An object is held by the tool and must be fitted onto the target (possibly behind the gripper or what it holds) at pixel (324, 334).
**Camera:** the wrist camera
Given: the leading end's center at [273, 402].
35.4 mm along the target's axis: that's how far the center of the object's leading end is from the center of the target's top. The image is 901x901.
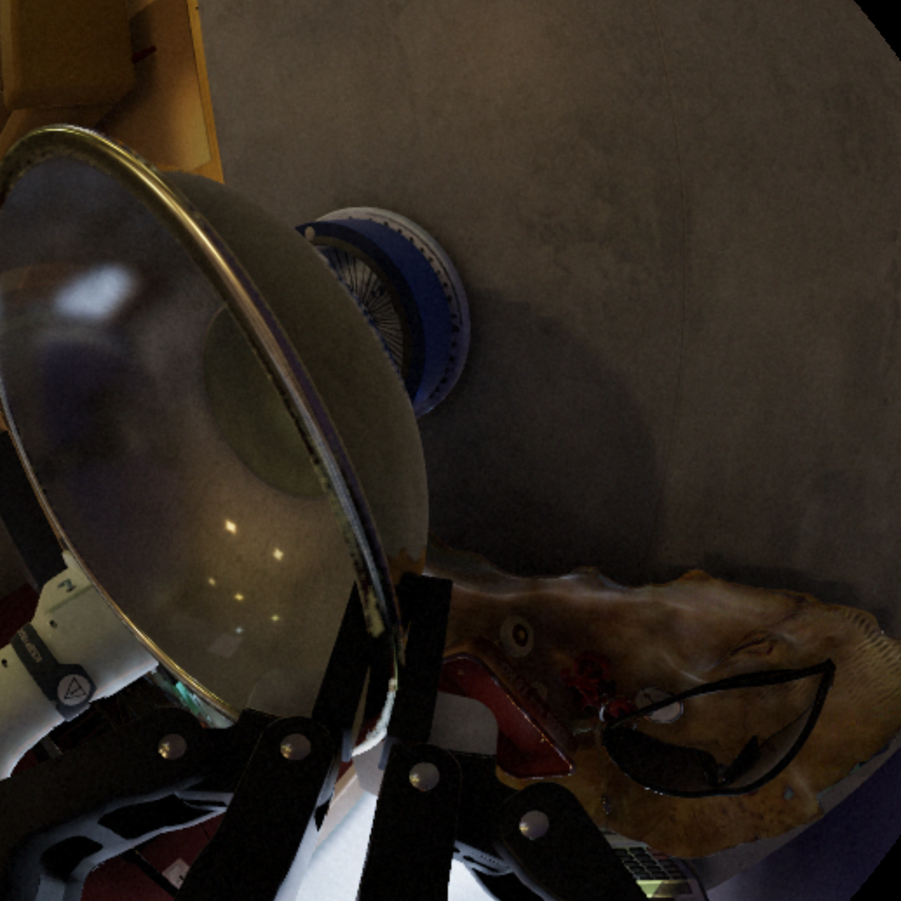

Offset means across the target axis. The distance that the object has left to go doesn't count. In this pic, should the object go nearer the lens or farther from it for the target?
Nearer

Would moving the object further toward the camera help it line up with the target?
Yes

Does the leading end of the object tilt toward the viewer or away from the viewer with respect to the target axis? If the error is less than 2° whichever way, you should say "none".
none
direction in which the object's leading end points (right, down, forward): [0.60, -0.43, 0.68]
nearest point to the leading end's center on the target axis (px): [264, 358]
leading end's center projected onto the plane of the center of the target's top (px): [331, 373]
